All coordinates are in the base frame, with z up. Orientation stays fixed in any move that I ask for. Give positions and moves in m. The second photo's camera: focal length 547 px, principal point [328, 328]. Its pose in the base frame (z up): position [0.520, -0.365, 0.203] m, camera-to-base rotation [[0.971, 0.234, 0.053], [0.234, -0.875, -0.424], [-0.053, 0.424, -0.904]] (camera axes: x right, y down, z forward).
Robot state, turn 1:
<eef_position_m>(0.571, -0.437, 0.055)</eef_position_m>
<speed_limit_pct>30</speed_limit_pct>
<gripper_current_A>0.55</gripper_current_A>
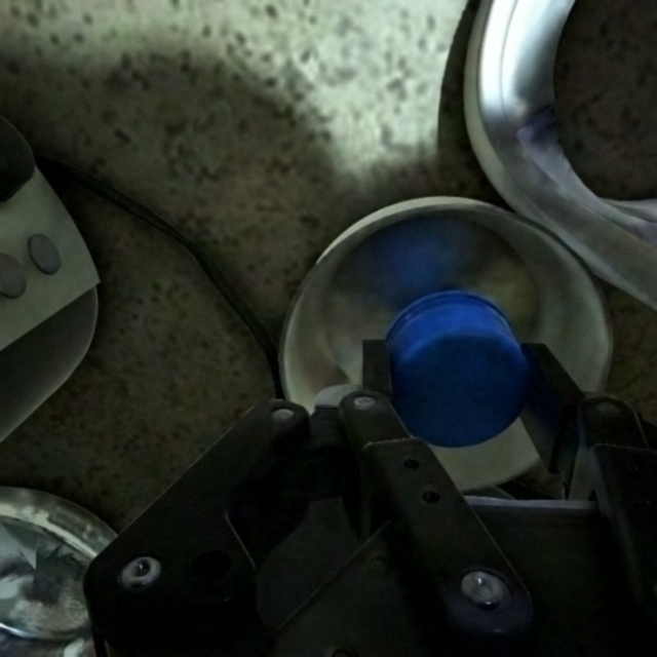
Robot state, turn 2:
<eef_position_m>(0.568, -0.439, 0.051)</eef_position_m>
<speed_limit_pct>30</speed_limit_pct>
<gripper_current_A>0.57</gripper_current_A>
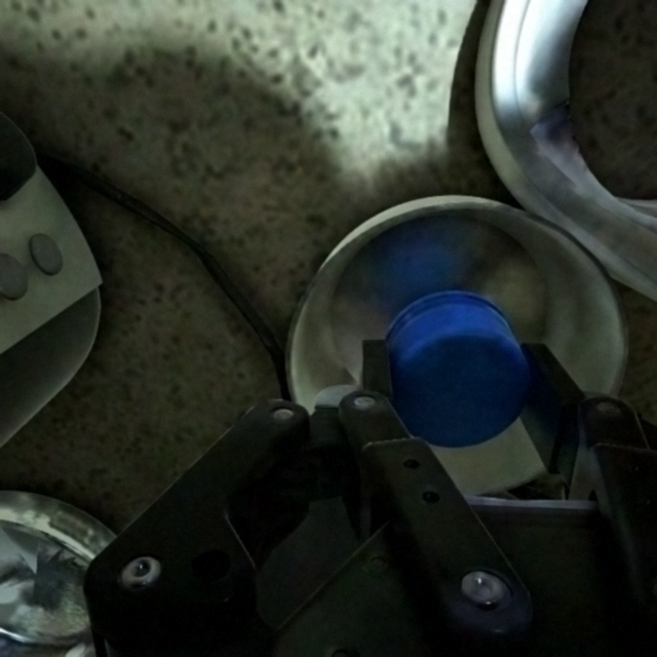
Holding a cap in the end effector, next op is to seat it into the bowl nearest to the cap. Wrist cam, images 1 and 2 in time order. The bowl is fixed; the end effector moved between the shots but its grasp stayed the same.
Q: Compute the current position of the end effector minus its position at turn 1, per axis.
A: (-0.003, -0.002, -0.004)
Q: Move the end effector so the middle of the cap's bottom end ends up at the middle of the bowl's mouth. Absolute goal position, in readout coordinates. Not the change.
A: (0.573, -0.446, 0.049)
